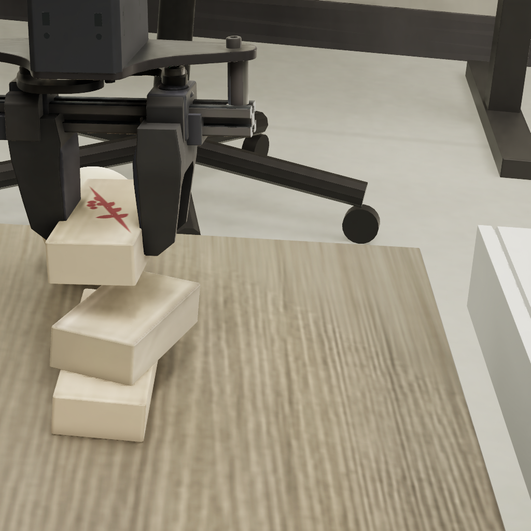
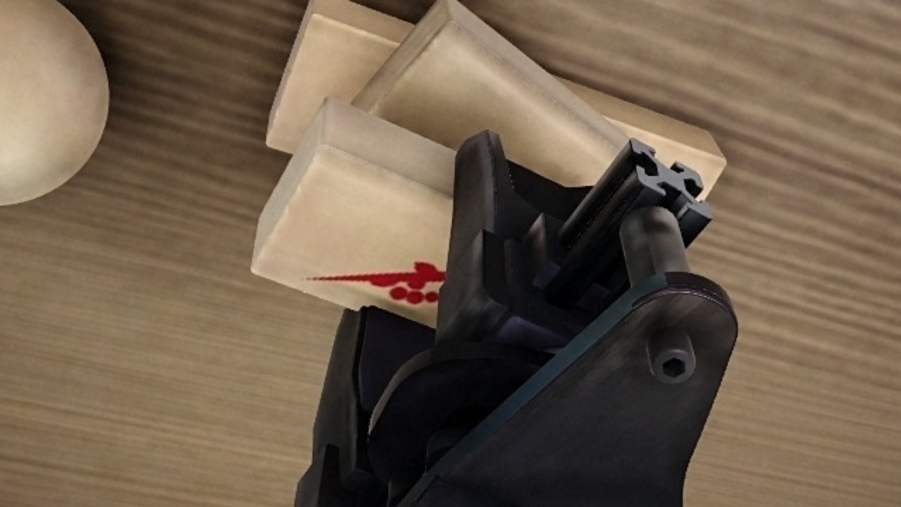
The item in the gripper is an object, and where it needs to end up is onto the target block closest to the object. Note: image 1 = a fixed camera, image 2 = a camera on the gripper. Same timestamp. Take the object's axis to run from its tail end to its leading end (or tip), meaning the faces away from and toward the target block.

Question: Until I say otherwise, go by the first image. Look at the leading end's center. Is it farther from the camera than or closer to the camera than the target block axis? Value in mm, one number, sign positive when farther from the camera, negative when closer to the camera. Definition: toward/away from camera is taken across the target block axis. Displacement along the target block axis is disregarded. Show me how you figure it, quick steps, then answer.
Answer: The first image: leading end at (111, 250), target block at (128, 303)
The second image: leading end at (449, 224), target block at (521, 172)
Let g be the gap along the axis, d the offset away from the first image's camera, and s the offset to the right in the first image
s ≈ -7.0 mm
In the first image it looks 17.5 mm out along the axis: 0.92 g + 0.39 d = 17.5
In the second image it looks -14.8 mm across the axis (right is positive): -0.83 d + 0.55 s = -14.8
Solving: g = 13.4 mm, d = 13.2 mm
Final answer: 13.2

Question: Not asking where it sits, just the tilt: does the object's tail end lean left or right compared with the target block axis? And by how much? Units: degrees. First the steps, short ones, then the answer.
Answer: Leading end at (111, 250)
10 mm back along its center line: (109, 222)
If it were straight, that would be at (112, 222)
The difference has a component of 3.5 px left
At about 2.99 px/mm, that's 3.5 / 2.99 = 1.2 mm
Its tail end leans asin(1.2 / 10) = 7° that way, so its leading end points right
Final answer: Left, 7°

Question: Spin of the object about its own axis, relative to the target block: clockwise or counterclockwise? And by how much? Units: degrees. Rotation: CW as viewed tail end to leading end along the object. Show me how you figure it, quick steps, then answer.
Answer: Across its leading end, its midline runs from (69, 249) to (153, 251)
Matched to the target block, that would run from (71, 245) to (150, 254)
So it's rolled about 11° counterclockwise
Final answer: Counterclockwise, 11°
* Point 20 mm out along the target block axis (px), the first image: (132, 247)
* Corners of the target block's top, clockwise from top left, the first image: (49, 325), (122, 265), (202, 282), (134, 344)
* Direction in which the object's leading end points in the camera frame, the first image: [0.03, 0.93, 0.38]
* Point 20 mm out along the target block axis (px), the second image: (536, 228)
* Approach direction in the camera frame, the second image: [-0.07, -0.55, 0.83]
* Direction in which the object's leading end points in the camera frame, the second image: [-0.04, -0.64, 0.77]
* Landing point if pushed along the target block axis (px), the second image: (444, 186)
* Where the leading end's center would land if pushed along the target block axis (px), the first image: (108, 286)
